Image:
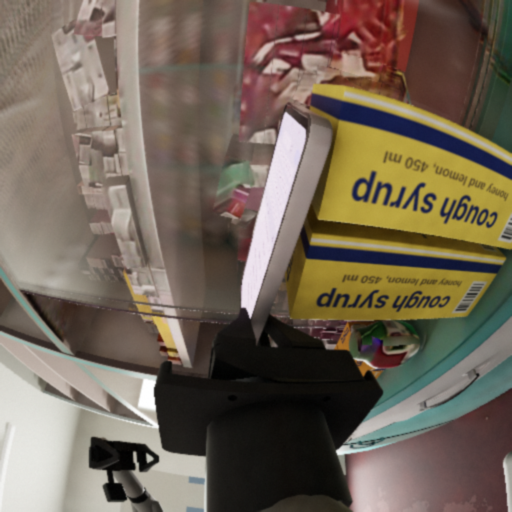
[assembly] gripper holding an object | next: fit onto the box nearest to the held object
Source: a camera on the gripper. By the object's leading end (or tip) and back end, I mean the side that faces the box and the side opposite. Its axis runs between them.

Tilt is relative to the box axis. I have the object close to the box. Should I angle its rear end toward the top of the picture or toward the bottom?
Bottom

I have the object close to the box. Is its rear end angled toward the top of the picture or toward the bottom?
Top

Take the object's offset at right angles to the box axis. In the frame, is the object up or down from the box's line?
It's up from the line in the frame.

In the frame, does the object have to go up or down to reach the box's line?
It has to go down in the frame.

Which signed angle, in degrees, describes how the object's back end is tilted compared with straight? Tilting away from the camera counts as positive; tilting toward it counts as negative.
-6°

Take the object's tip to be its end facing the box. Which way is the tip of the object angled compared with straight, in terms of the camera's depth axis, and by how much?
Away from the camera, 6°

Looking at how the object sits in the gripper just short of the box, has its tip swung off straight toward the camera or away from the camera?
Its tip has swung 6° away from the camera.
